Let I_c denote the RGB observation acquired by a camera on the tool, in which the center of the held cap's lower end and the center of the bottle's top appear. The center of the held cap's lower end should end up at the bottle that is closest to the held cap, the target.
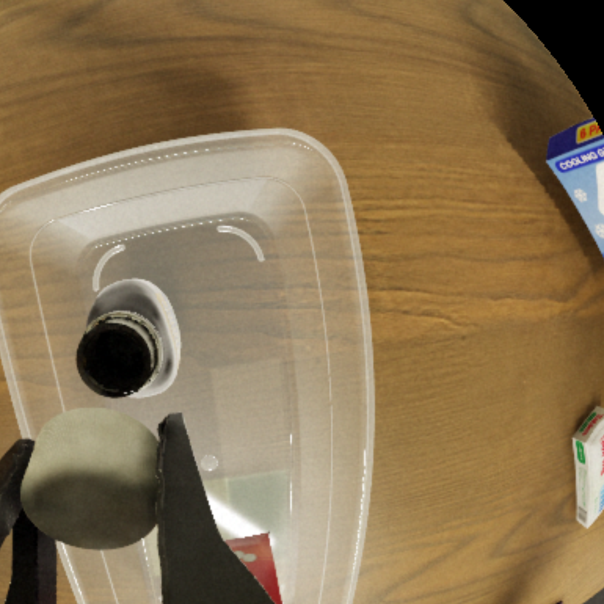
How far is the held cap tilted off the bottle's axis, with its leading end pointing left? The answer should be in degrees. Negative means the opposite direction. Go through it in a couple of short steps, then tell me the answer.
Leading end at (98, 459)
10 mm back along its center line: (92, 491)
If it were straight, that would be at (87, 480)
The difference has a component of 4.4 px right
At about 4.7 px/mm, that's 4.4 / 4.7 = 0.9 mm
Its rear end leans asin(0.9 / 10) = 5° that way, so its leading end points left
Final answer: +5

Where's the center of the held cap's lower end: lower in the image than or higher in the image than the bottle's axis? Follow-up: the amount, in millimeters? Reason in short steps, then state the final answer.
Leading end at (98, 459), bottle at (112, 361)
Gap along the axis ≈ 38.6 mm
Pushed straight on, it lands at (126, 407)
Its miss has a component of 45.3 px toward the bottom of the picture
Scale that way ≈ 3.05 px/mm
Offset = 45.3 / 3.05 = 14.9 mm
Final answer: 14.9 mm lower

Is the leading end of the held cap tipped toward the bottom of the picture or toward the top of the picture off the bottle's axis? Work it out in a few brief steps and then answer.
Leading end at (98, 459)
10 mm back along its center line: (92, 491)
If it were straight, that would be at (87, 480)
The difference has a component of 12.1 px toward the bottom of the picture
At about 4.14 px/mm, that's 12.1 / 4.14 = 2.9 mm
Its rear end leans asin(2.9 / 10) = 17° that way, so its leading end points toward the top of the picture
Final answer: up
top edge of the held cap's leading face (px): (94, 406)
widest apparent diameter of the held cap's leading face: 129 px
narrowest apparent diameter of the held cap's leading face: 93 px
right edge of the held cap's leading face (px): (163, 460)
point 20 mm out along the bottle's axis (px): (97, 376)
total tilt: 18°
